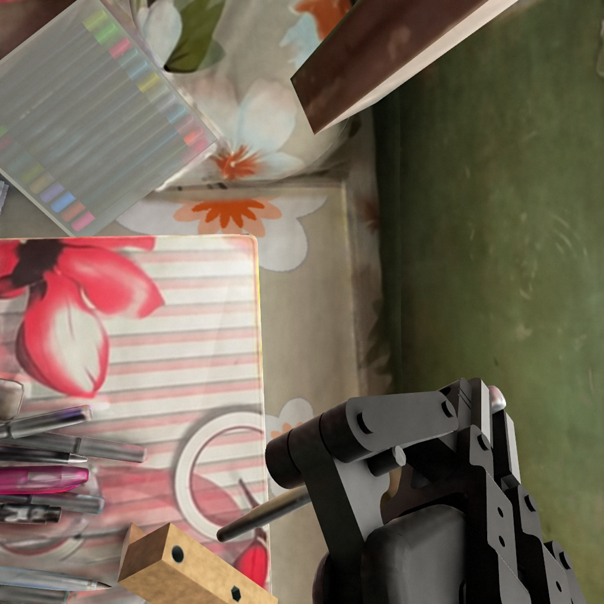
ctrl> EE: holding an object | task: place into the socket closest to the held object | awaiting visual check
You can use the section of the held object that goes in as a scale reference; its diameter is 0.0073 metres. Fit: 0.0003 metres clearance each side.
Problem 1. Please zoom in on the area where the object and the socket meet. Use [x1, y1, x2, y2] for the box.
[150, 474, 280, 604]
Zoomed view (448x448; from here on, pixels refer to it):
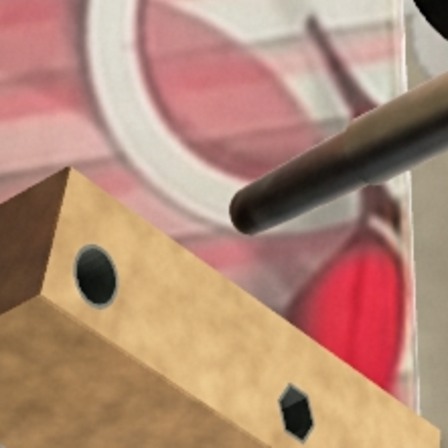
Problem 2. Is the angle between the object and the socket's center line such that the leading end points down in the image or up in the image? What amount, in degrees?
Up, 1°
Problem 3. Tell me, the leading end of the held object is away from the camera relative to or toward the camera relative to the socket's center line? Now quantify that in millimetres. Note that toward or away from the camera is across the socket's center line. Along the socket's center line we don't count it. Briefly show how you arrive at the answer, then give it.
Leading end at (241, 215), socket at (96, 276)
Gap along the axis ≈ 26.1 mm
Pushed straight in, it lands at (111, 283)
Its miss has a component of 12.5 px away from the camera
Scale that way ≈ 4.76 px/mm
Offset = 12.5 / 4.76 = 2.6 mm
So: Away, 2.6 mm
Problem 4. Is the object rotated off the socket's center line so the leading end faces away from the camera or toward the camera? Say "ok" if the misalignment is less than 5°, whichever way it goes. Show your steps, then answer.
Leading end at (241, 215)
30 mm back along its center line: (389, 140)
If it were straight, that would be at (401, 131)
The difference has a component of 13.3 px toward the camera
At about 3.9 px/mm, that's 13.3 / 3.9 = 3.4 mm
Its tail end leans asin(3.4 / 30) = 7° that way, so its leading end points away from the camera
So: Away
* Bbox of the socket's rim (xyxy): [76, 248, 115, 304]
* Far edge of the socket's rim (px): (113, 267)
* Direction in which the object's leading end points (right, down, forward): [-0.75, 0.53, 0.40]
